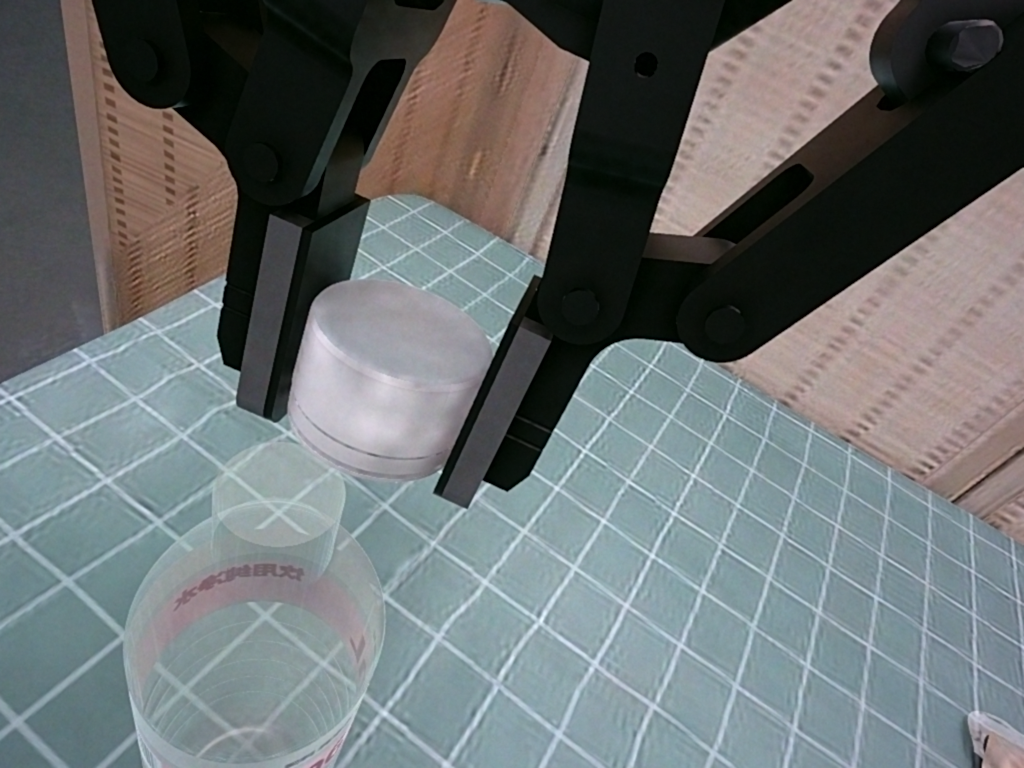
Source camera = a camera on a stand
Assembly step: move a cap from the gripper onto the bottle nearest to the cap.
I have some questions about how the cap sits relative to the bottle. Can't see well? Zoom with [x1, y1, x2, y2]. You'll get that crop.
[70, 220, 580, 730]
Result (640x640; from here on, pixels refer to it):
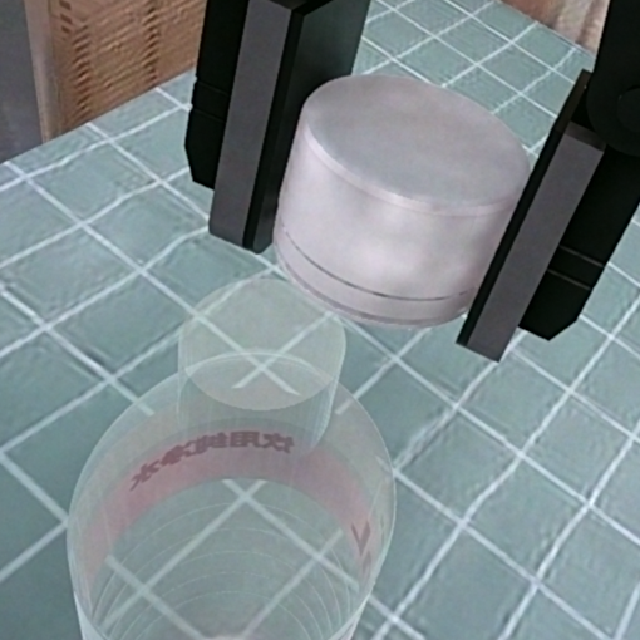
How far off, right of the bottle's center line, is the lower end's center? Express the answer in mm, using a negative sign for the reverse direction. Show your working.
Lower end at x=383, y=252, bottle at x=265, y=340
Gap along the axis ≈ 29.1 mm
Pushed straight on, it lands at x=353, y=365
Its miss has a component of 91.3 px right
Scale that way ≈ 6.23 px/mm
Offset = 91.3 / 6.23 = 14.7 mm
Answer: 14.7
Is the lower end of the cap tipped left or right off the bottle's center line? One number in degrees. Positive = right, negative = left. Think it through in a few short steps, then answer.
Lower end at x=383, y=252
20 mm back along its center line: x=421, y=138
If it were straight, that would be at x=410, y=150
The difference has a component of 9.8 px right
At about 7.81 px/mm, that's 9.8 / 7.81 = 1.3 mm
Its back end leans asin(1.3 / 20) = 4° that way, so its lower end points left
Answer: -4
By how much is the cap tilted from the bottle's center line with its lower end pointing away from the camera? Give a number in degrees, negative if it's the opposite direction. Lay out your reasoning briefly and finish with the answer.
If it were straight, the cap would be seen about 42° from end-on
It's seen about 51° from end-on
Its back end leans 51 - 42 = 9° away from the camera, so its lower end points towards the camera
Answer: -9
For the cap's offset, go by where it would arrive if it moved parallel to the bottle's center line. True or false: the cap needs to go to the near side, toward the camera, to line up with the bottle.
False
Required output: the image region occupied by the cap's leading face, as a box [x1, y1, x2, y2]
[272, 186, 485, 330]
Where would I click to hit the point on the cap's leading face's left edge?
x=274, y=227
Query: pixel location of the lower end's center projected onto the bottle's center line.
x=281, y=221
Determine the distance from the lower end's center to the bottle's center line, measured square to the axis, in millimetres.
14.9 mm
